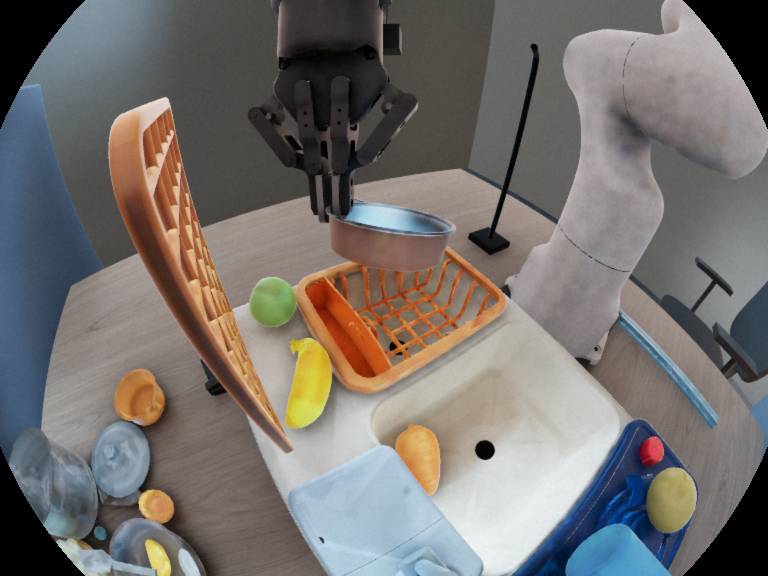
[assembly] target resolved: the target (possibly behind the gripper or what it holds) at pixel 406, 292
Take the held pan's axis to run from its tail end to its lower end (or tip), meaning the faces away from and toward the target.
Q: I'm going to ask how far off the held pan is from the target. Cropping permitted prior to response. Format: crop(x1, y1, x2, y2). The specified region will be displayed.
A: crop(250, 90, 700, 540)
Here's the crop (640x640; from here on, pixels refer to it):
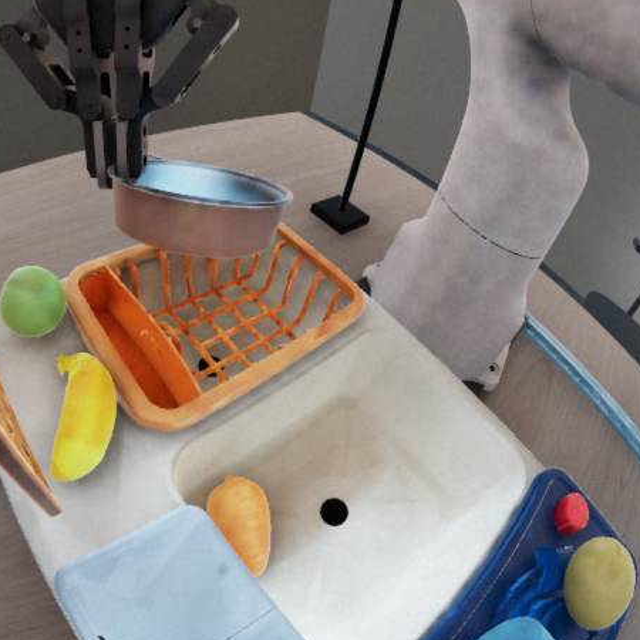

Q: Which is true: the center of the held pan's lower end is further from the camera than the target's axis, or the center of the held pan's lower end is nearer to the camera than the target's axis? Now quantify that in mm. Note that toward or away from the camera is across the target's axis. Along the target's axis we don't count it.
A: Further, 13.3 mm

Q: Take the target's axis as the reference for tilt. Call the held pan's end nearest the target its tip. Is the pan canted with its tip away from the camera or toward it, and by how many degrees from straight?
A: Tip toward the camera, 18.8°

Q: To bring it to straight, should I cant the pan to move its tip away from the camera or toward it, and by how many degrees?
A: Tip away from the camera, 18.8°

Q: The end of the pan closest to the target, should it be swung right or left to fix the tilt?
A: It should be swung right.

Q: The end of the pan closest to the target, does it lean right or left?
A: It leans left.
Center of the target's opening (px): (222, 288)
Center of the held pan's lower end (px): (193, 229)
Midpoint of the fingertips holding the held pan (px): (117, 172)
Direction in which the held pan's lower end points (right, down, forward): [-0.14, 0.90, 0.42]
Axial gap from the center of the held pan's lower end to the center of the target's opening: 29.2 mm
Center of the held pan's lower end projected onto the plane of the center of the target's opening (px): (189, 268)
